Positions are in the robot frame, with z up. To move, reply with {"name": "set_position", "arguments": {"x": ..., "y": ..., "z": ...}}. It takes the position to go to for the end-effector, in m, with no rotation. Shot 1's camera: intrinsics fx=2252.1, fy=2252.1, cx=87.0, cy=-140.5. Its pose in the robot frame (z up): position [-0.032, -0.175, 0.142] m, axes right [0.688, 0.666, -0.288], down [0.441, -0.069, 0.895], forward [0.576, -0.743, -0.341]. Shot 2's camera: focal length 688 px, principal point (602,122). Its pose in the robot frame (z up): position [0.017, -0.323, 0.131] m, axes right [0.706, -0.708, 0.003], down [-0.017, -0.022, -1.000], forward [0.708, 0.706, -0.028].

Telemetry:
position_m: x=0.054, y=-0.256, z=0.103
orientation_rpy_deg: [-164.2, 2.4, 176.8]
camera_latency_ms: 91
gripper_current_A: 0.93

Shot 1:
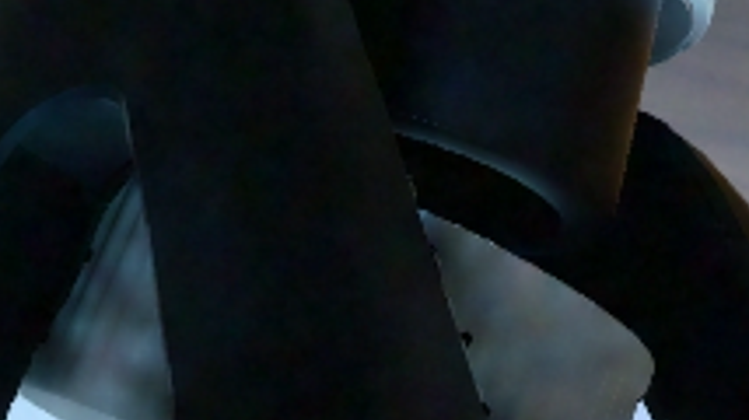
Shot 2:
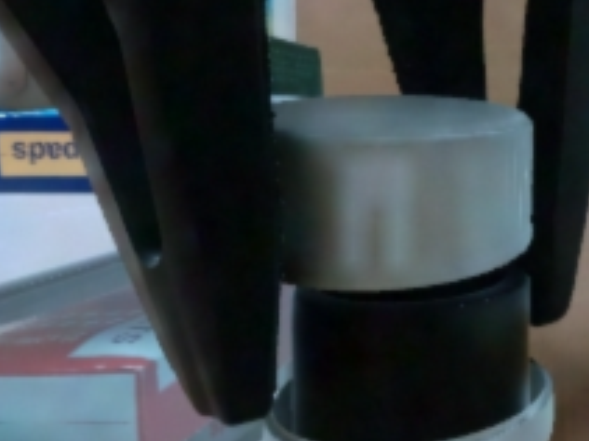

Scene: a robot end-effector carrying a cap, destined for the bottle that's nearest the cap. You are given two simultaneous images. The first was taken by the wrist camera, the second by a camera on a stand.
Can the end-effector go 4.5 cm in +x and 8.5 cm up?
{"name": "set_position", "arguments": {"x": 0.099, "y": -0.256, "z": 0.188}}
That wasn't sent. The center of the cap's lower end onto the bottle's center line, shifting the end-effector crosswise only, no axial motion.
{"name": "set_position", "arguments": {"x": 0.056, "y": -0.258, "z": 0.103}}
